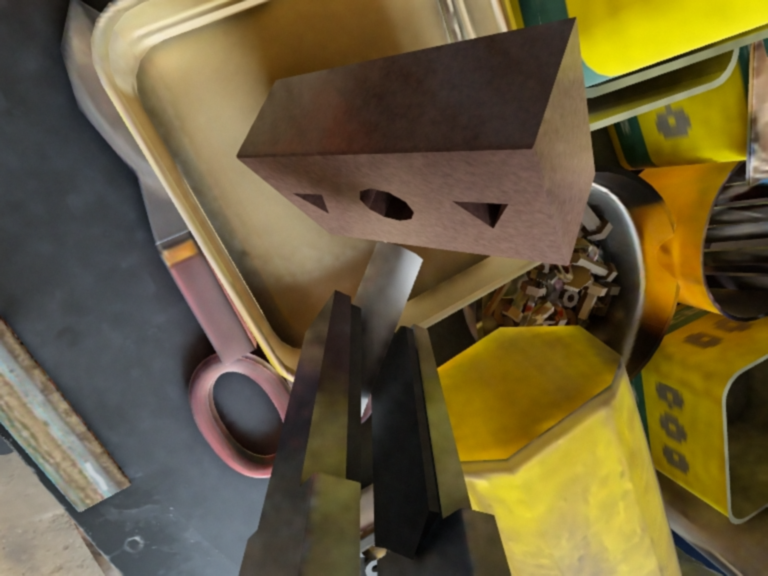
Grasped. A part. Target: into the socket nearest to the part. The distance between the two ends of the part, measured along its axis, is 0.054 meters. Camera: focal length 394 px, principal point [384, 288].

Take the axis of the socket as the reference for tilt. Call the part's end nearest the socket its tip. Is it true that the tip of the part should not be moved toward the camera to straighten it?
Yes
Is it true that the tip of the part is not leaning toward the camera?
No
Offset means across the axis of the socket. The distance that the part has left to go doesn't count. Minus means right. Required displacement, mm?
7.5 mm
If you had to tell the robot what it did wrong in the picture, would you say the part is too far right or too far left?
I'd say it's too far right.
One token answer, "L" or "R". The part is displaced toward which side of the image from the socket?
R
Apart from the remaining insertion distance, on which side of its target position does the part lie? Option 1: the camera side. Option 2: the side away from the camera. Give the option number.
1
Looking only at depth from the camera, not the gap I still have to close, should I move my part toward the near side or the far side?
Toward the far side.
